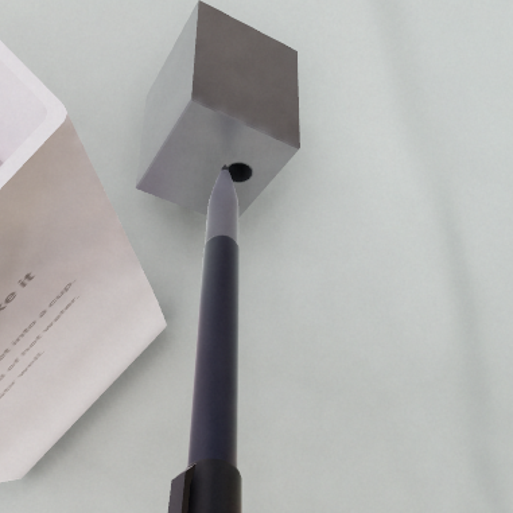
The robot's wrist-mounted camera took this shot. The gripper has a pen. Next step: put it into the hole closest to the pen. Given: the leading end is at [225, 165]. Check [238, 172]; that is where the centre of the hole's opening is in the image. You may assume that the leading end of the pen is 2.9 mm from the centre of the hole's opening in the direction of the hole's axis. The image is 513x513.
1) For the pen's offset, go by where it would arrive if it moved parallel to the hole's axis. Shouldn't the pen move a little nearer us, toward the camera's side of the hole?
No
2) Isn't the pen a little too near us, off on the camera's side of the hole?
Yes
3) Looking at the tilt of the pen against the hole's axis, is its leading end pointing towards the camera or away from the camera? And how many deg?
18° away
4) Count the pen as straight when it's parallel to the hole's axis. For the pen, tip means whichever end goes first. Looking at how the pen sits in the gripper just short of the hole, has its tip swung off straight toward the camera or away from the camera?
Its tip has swung 18° away from the camera.
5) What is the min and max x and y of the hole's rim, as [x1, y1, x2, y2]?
[225, 163, 251, 181]
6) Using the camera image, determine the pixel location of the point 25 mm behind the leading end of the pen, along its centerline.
[222, 213]
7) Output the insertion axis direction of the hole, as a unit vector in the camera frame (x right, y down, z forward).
[0.05, -0.89, 0.45]
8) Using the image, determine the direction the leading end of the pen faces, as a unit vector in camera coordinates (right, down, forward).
[0.06, -0.71, 0.70]
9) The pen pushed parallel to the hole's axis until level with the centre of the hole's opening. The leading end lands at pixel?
[225, 158]
